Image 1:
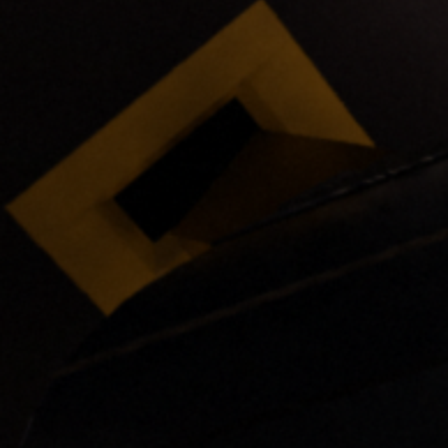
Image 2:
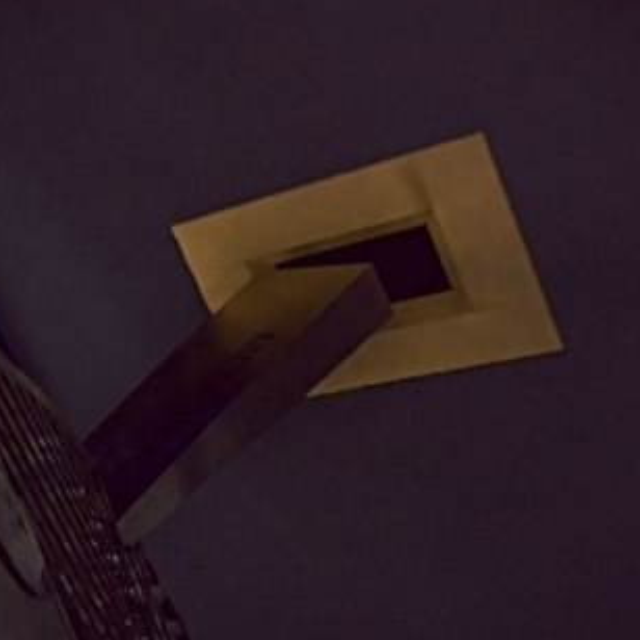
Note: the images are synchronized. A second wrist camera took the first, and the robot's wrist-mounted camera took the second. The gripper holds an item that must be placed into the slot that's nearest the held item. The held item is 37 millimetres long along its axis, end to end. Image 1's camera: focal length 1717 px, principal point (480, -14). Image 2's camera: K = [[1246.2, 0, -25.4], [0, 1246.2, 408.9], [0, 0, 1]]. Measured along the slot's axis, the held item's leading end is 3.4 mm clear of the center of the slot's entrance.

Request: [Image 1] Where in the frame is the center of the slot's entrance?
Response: (199, 176)

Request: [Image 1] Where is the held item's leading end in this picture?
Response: (231, 199)

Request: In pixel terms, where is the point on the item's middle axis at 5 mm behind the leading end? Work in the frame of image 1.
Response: (266, 205)

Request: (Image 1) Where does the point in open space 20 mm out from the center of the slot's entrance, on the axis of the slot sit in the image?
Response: (284, 281)

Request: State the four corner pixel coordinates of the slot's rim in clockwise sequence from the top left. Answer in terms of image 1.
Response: (100, 204), (243, 86), (294, 150), (156, 266)

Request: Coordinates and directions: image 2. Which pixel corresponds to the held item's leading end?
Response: (324, 291)

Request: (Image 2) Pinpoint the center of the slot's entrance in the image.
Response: (354, 285)

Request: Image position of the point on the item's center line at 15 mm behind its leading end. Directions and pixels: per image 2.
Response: (198, 407)

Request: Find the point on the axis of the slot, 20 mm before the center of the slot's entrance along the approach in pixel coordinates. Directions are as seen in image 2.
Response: (265, 423)

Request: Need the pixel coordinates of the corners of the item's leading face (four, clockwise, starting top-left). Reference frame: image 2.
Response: (259, 271), (372, 262), (395, 313), (282, 317)

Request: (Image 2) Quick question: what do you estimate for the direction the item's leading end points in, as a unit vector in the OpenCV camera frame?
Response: [0.71, -0.59, 0.39]

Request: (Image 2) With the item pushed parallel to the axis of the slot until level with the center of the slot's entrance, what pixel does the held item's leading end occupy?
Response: (338, 270)

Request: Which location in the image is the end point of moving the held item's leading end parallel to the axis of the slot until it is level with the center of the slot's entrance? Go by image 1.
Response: (217, 182)

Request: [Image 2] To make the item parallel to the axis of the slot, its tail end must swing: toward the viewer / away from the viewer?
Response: toward

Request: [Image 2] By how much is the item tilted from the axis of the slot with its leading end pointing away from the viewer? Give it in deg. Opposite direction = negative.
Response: -18

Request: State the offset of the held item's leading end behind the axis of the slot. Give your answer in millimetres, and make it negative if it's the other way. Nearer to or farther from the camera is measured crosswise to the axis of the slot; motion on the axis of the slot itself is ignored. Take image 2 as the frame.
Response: 0

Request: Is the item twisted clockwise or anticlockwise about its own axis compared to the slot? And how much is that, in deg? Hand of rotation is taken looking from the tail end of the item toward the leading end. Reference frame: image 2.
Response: 1° anticlockwise

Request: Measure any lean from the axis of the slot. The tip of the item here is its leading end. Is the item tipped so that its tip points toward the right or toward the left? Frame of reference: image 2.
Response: Its tip points toward the right.

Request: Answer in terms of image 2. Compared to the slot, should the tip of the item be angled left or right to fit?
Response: Left.

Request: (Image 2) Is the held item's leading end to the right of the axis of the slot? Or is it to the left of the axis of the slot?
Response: left

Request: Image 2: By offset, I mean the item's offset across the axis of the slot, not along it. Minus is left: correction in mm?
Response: 2 mm
